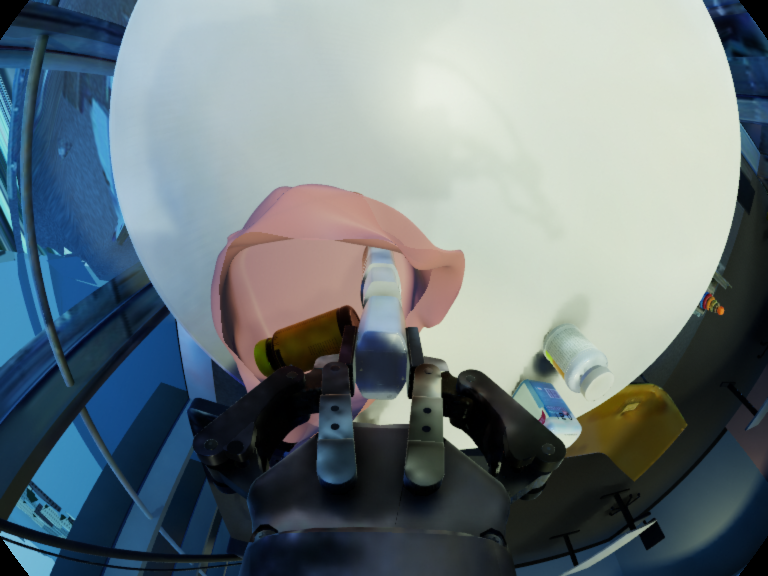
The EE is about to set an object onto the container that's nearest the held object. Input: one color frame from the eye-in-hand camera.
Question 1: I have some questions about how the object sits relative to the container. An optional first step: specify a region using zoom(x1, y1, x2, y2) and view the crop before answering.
zoom(310, 250, 470, 410)
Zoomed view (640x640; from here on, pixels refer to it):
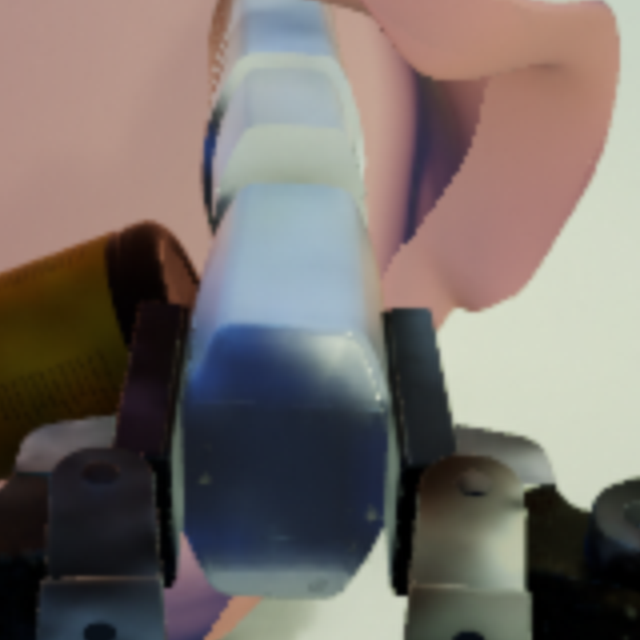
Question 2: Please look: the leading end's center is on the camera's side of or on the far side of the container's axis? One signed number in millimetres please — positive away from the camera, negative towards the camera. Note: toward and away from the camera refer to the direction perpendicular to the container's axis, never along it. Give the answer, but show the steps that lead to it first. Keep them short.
Leading end at (289, 311), container at (289, 241)
Gap along the axis ≈ 4.4 mm
Pushed straight on, it lands at (288, 297)
Its miss has a component of 56.5 px away from the camera
Scale that way ≈ 5.35 px/mm
Offset = 56.5 / 5.35 = 10.6 mm
So: 10.6
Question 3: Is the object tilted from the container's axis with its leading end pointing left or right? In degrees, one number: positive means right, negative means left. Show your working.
Leading end at (289, 311)
30 mm back along its center line: (285, 414)
If it were straight, that would be at (298, 418)
The difference has a component of 11.8 px left
At about 7.06 px/mm, that's 11.8 / 7.06 = 1.7 mm
Its back end leans asin(1.7 / 30) = 3° that way, so its leading end points right
So: 3
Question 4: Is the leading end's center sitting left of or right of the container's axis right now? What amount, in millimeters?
0.9 mm left
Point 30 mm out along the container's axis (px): (298, 339)
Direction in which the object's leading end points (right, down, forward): [0.01, -0.37, 0.93]
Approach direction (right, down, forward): [-0.04, -0.40, 0.92]
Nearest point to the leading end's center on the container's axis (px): (290, 253)
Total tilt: 4°
